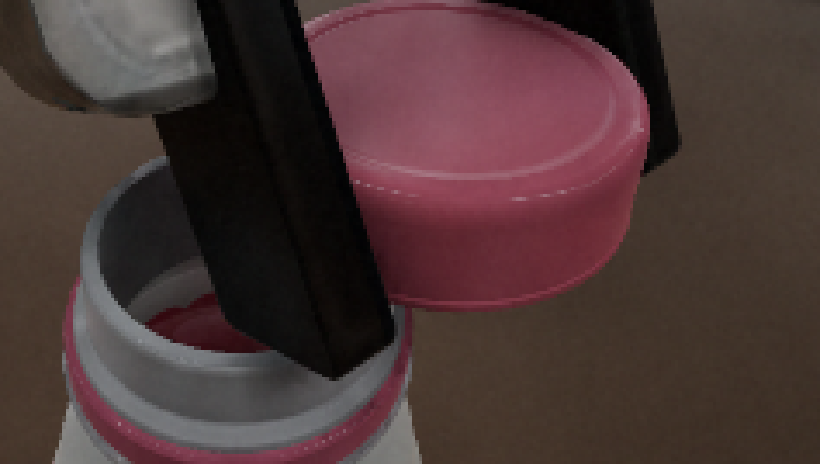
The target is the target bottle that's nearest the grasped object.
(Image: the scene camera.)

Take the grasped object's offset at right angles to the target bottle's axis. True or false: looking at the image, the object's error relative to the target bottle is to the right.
True

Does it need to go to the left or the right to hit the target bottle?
left

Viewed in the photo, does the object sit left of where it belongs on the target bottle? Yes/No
No

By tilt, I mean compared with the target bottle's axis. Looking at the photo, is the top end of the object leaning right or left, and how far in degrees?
Left, 4°

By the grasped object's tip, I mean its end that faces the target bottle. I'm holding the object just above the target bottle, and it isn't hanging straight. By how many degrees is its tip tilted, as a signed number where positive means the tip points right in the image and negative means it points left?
4°

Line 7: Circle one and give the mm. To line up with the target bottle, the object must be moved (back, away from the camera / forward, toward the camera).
Forward, toward the camera, 6.6 mm

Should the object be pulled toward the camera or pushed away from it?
pulled

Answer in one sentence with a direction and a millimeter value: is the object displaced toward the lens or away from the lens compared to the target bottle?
It is displaced 6.6 mm away from the lens.
